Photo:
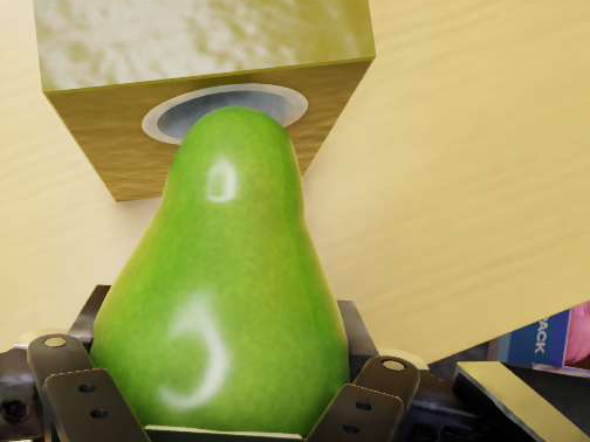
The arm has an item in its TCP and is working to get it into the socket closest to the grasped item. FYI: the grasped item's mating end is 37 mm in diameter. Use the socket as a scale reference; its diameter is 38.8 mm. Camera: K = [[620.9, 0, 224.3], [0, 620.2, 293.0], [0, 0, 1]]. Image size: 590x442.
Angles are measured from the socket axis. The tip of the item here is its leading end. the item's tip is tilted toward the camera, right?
yes
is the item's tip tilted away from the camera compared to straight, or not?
no
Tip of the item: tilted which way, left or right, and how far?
12.4° to the right
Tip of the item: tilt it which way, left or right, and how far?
12.4° to the left
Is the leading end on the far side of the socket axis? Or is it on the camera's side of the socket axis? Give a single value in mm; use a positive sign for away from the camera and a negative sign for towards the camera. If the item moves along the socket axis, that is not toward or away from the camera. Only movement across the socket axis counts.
-16
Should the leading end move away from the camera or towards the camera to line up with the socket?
Away
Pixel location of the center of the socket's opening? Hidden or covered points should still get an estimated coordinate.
[224, 118]
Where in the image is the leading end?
[241, 111]
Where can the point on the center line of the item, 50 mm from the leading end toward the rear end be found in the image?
[223, 303]
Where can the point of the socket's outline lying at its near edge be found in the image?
[220, 92]
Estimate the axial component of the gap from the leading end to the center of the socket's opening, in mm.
4 mm
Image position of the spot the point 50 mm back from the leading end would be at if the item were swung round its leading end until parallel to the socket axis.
[266, 302]
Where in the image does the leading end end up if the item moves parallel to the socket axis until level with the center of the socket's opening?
[239, 95]
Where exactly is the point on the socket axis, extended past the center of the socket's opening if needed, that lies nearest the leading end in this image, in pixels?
[226, 132]
